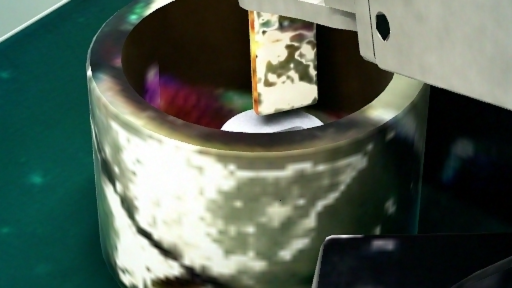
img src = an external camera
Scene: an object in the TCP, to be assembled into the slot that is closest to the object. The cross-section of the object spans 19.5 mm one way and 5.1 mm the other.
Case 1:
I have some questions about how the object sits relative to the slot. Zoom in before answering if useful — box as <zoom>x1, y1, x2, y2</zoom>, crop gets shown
<zoom>160, 0, 360, 200</zoom>
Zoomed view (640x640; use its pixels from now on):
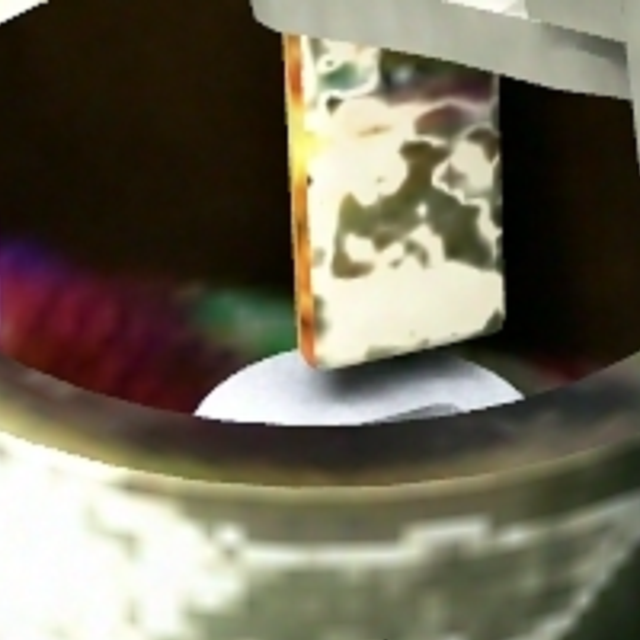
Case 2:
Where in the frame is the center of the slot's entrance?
[366, 443]
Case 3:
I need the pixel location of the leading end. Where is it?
[402, 347]
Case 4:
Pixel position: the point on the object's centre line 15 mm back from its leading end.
[396, 197]
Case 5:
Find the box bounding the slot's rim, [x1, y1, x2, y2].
[257, 403, 473, 483]
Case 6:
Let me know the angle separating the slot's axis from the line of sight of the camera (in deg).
54.4°
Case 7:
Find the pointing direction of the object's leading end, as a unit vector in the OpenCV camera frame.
[0.04, 0.88, 0.47]
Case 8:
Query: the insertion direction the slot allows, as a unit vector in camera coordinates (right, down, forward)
[0.00, 0.81, 0.59]
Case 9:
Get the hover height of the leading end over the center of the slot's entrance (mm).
3.8 mm
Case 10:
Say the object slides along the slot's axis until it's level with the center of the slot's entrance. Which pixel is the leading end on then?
[401, 382]
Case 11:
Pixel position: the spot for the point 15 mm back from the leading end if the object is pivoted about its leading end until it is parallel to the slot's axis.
[404, 208]
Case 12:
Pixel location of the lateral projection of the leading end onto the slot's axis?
[366, 408]
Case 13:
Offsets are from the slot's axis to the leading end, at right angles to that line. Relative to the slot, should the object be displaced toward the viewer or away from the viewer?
Toward the viewer
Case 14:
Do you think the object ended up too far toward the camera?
No
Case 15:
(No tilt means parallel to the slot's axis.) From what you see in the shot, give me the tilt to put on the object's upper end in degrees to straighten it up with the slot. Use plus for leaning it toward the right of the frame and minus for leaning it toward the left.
2.7°
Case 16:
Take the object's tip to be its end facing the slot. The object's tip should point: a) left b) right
a
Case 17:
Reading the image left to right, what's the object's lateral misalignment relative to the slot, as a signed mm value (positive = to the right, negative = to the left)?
+3.1 mm
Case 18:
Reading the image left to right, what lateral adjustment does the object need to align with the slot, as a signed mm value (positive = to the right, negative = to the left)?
-3.1 mm
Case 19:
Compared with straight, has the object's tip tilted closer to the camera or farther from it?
Closer to the camera.
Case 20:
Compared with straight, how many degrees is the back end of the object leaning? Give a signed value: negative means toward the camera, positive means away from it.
+7.6°
